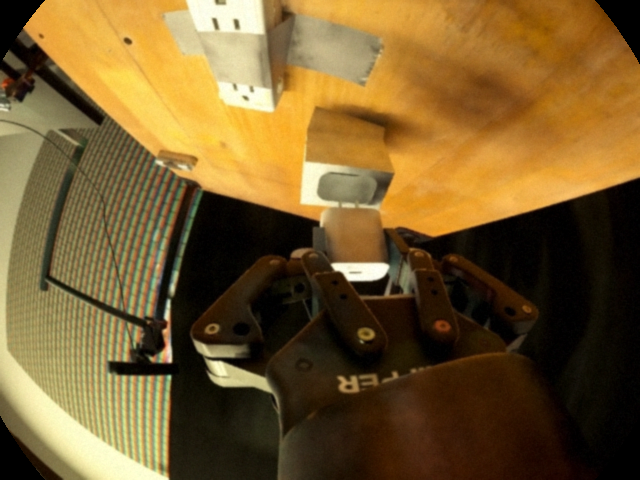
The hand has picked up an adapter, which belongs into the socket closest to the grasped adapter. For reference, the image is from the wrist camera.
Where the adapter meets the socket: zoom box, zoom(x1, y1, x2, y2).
zoom(260, 140, 410, 290)
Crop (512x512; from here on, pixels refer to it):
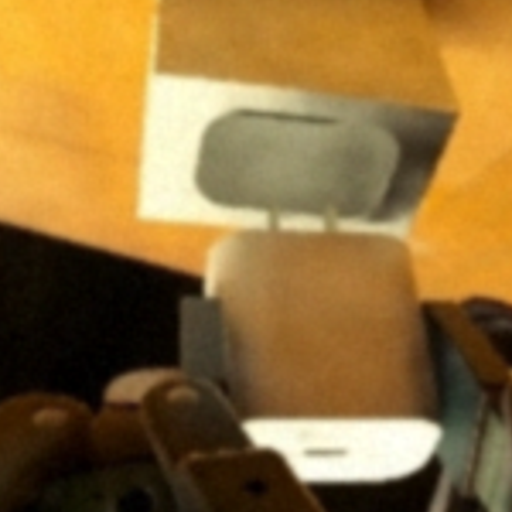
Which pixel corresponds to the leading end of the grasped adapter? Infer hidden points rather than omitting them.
[300, 210]
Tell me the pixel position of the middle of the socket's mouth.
[296, 167]
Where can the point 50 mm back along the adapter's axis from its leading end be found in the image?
[322, 416]
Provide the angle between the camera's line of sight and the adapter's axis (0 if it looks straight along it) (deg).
50 degrees
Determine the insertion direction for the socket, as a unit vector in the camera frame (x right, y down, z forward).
[-0.01, -0.80, 0.60]
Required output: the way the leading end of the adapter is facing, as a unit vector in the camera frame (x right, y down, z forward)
[-0.02, -0.85, 0.52]
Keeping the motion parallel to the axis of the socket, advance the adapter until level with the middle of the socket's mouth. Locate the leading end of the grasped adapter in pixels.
[299, 197]
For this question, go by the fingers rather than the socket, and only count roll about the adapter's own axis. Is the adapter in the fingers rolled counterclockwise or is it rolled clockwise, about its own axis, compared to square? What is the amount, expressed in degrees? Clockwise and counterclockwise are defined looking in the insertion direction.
Clockwise, 1 degree
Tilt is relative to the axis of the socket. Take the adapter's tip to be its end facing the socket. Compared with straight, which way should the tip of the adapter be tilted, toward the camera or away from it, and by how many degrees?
Away from the camera, 5°
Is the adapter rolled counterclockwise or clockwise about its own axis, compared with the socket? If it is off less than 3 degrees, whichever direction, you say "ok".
Counterclockwise
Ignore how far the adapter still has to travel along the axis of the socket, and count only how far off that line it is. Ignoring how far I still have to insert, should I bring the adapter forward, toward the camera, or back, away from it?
I should bring it forward.
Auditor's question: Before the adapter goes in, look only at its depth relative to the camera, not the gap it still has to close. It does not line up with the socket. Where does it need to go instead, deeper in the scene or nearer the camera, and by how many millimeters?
Nearer the camera, 9 mm
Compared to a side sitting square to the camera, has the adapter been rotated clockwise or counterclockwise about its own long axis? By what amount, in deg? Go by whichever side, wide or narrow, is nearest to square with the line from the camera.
Clockwise, 13 degrees
